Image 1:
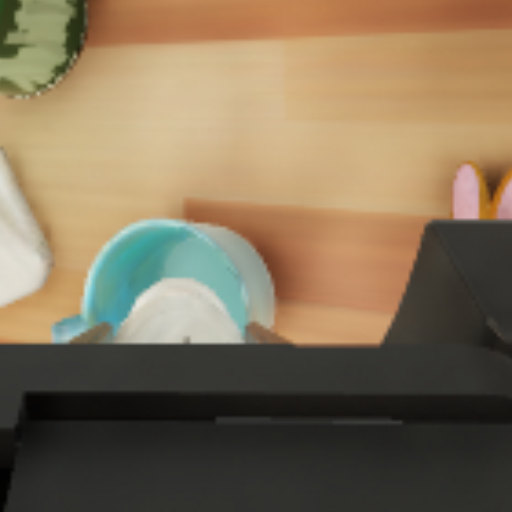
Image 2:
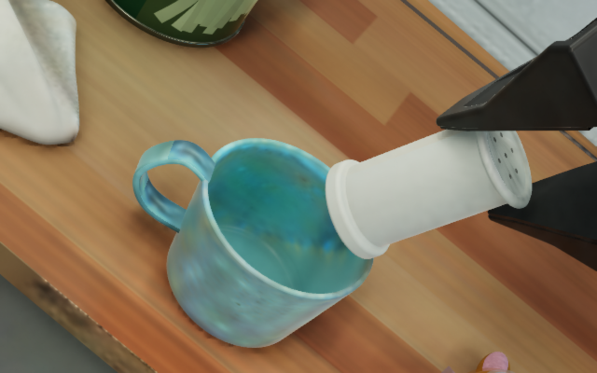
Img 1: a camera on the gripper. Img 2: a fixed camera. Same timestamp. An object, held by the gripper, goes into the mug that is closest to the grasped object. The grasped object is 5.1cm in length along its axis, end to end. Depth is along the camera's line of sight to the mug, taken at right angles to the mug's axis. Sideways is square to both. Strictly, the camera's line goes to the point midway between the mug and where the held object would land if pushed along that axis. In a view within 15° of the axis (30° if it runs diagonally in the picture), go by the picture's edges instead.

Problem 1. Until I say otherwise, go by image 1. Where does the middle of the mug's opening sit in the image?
[161, 320]

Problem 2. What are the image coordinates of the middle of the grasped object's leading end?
[179, 335]

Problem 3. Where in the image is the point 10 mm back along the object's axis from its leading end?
[179, 341]

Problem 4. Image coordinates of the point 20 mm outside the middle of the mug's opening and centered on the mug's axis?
[128, 337]

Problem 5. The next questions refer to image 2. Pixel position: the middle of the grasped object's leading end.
[351, 211]

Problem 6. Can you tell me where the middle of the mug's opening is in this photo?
[291, 214]

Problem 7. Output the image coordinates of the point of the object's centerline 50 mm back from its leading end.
[504, 155]

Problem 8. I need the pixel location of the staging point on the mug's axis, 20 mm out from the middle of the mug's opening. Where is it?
[325, 174]

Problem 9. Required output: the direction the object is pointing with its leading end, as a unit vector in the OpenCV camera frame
[-0.82, 0.32, 0.48]

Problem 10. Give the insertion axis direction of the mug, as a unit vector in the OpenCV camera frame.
[-0.49, 0.59, 0.65]

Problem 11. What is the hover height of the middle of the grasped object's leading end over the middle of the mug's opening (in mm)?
15 mm

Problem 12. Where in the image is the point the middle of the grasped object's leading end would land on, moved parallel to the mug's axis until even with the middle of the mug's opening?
[326, 240]

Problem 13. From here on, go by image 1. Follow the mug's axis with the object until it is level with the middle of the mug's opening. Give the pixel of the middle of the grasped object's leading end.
[200, 322]

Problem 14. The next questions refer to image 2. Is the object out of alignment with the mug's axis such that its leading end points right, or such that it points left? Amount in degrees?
left, 25 deg
